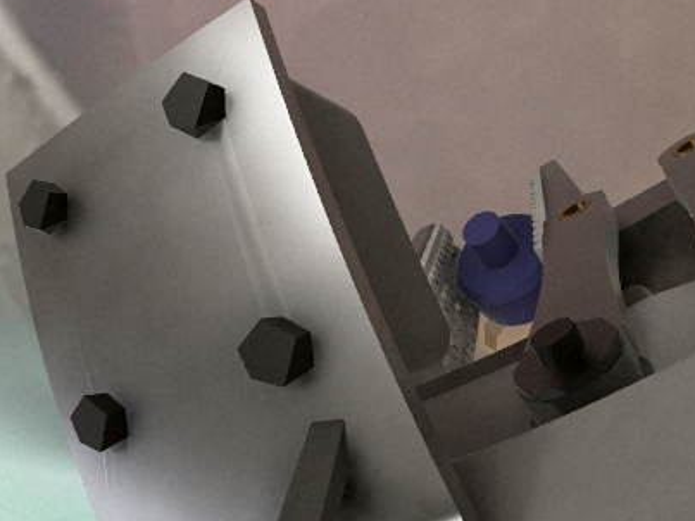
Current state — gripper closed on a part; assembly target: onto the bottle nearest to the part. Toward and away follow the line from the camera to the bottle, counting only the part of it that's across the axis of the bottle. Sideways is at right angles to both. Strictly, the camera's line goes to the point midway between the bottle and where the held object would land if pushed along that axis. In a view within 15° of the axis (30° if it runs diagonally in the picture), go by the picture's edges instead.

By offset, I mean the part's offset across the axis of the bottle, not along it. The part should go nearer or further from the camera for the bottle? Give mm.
Nearer, 2.0 mm.
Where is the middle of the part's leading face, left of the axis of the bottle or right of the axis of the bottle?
right
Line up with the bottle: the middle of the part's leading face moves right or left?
left
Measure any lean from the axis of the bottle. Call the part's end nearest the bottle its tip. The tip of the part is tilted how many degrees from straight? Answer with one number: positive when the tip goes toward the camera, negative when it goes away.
-4°
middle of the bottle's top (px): (513, 325)
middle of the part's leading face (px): (522, 280)
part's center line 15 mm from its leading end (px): (495, 245)
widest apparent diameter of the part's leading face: 105 px
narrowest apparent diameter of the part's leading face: 78 px
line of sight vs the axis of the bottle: 43°
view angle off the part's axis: 41°
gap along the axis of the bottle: 8.5 mm
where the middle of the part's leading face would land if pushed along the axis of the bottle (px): (537, 299)
